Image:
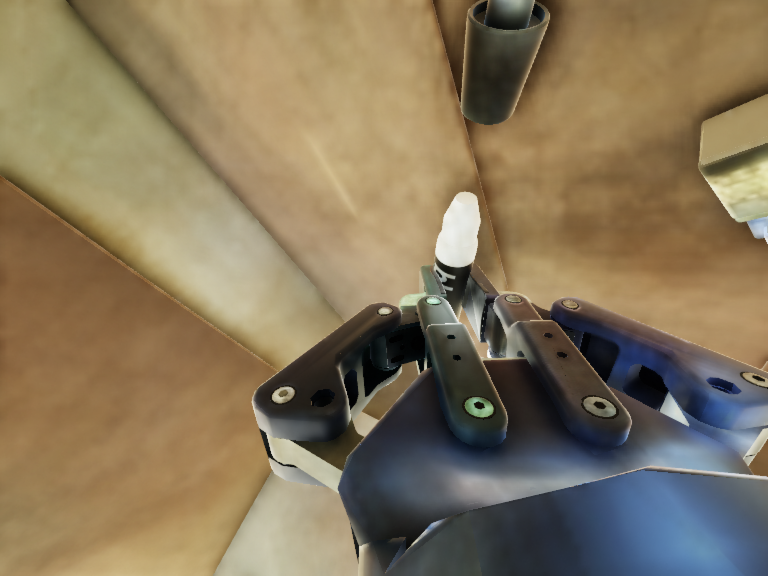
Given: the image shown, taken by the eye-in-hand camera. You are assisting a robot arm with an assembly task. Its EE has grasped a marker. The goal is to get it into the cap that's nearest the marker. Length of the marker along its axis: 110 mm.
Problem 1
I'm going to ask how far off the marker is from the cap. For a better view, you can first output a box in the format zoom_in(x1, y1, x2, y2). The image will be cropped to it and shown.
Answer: zoom_in(340, 30, 600, 290)
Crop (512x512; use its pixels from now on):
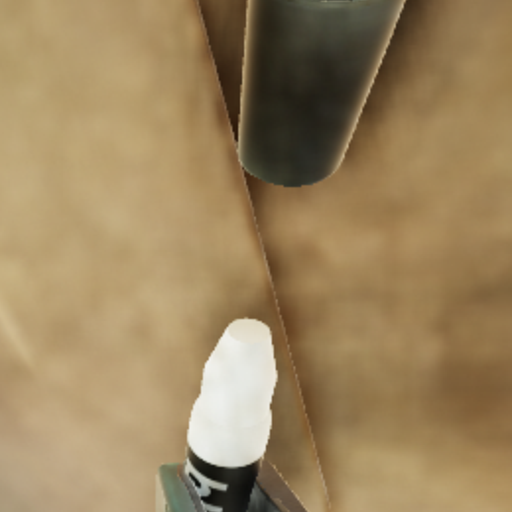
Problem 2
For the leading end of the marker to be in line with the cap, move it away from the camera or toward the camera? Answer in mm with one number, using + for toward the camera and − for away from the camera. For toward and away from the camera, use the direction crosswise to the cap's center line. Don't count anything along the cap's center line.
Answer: -2.9
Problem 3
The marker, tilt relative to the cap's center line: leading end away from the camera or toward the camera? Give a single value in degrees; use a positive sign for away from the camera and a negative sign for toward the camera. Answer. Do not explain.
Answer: +9.6
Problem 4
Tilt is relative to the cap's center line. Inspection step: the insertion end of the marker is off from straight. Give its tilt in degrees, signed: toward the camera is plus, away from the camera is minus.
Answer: -9.6°
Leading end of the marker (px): (248, 330)
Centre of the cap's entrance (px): (289, 154)
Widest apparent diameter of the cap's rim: 100 px
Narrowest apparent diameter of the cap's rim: 58 px
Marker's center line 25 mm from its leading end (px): (229, 427)
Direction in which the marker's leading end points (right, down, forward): [-0.01, -0.64, -0.77]
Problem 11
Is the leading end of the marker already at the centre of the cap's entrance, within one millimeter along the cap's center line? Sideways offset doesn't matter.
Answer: No
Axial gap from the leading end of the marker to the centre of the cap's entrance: 33.2 mm
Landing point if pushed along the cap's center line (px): (286, 165)
